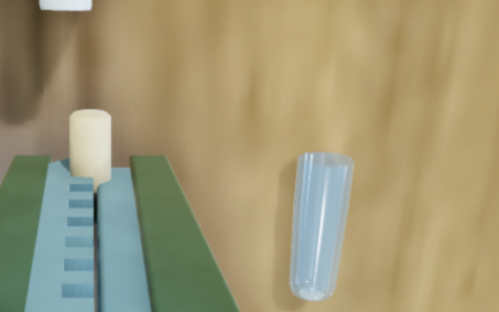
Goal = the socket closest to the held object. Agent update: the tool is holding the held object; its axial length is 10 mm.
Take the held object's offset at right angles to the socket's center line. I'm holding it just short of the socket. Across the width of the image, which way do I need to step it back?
To the left.
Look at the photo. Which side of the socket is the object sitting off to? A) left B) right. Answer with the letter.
B
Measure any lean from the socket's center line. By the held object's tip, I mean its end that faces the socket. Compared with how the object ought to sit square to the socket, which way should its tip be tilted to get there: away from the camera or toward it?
Away from the camera
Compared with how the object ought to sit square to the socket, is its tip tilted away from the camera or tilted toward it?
Toward it
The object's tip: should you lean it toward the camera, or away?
away
